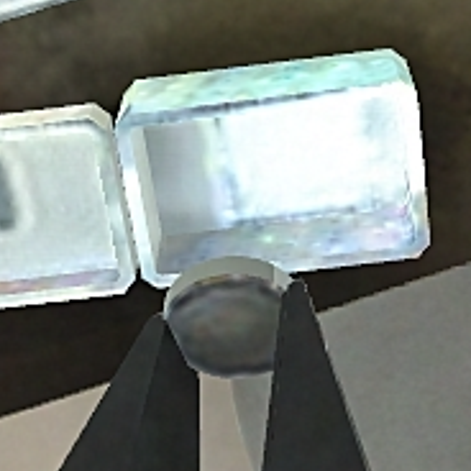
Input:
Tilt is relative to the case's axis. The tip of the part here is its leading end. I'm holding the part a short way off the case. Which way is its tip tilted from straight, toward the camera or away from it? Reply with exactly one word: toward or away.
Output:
toward
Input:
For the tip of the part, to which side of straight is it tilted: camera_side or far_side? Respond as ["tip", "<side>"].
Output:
["tip", "camera_side"]
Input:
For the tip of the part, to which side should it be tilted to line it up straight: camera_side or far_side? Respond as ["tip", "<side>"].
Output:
["tip", "far_side"]
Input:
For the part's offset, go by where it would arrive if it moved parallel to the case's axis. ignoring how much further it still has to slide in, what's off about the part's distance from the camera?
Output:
it's too far
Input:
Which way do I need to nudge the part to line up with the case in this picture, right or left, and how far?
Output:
Right, 3.5 mm
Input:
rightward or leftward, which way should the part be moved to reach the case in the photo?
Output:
rightward
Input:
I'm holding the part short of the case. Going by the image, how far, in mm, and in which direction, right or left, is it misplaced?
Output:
3.5 mm, left
